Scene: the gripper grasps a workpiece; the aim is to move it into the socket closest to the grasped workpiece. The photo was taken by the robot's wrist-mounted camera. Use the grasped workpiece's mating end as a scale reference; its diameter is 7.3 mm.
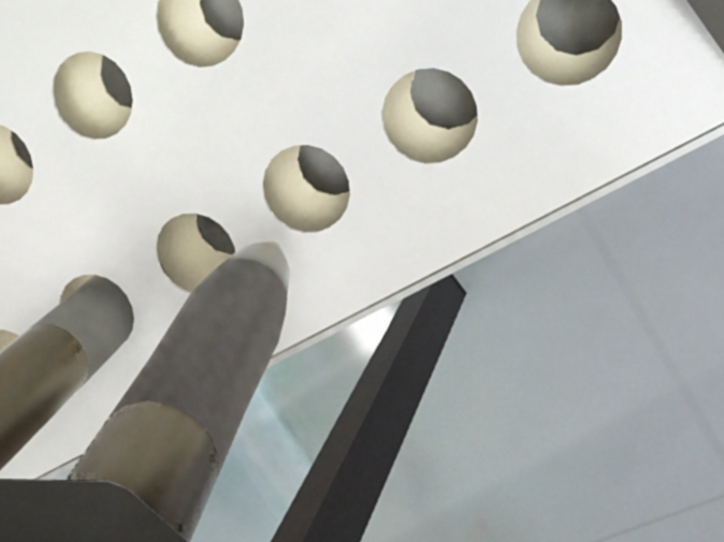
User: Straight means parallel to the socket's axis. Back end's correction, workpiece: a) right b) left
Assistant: b

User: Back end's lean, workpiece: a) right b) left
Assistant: a

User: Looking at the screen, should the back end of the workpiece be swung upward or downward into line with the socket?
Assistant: upward

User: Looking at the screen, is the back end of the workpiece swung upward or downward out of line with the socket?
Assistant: downward

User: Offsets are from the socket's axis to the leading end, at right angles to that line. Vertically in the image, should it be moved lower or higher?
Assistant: Higher

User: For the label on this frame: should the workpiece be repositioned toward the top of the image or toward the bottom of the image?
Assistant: Top
